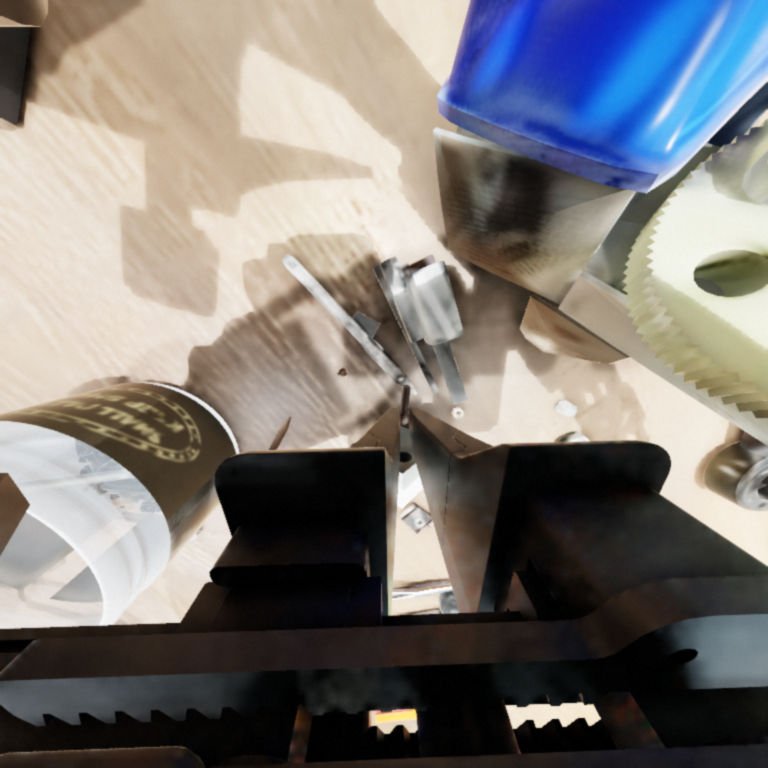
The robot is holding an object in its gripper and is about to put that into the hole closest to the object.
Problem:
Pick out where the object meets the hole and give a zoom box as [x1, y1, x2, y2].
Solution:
[350, 370, 470, 490]
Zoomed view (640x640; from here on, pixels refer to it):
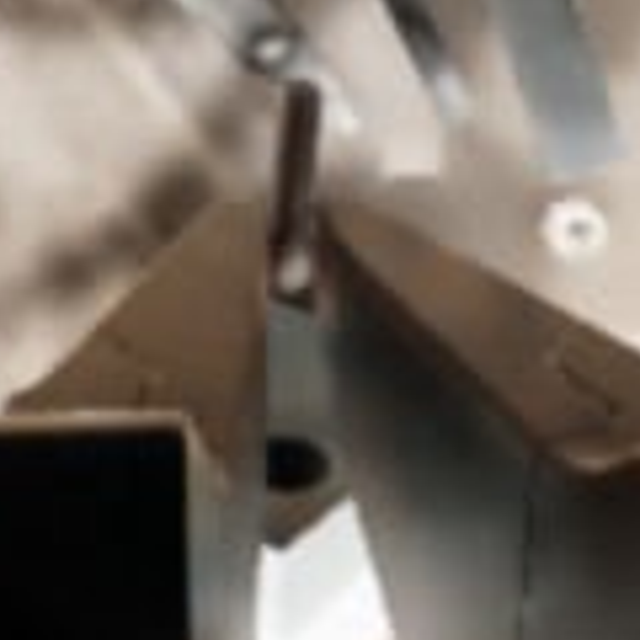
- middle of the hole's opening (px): [282, 463]
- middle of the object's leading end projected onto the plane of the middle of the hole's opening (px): [280, 452]

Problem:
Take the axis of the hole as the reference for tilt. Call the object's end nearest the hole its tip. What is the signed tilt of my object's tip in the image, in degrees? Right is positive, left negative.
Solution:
-4.4°

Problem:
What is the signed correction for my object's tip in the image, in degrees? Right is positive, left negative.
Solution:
4.4°

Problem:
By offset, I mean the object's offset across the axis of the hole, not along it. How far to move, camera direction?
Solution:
1.8 mm toward the camera.
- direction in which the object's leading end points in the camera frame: [-0.04, 0.86, 0.51]

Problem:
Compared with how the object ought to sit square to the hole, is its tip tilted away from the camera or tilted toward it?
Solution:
Away from the camera
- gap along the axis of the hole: 19.6 mm
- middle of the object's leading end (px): [282, 271]
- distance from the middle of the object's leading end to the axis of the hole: 1.8 mm
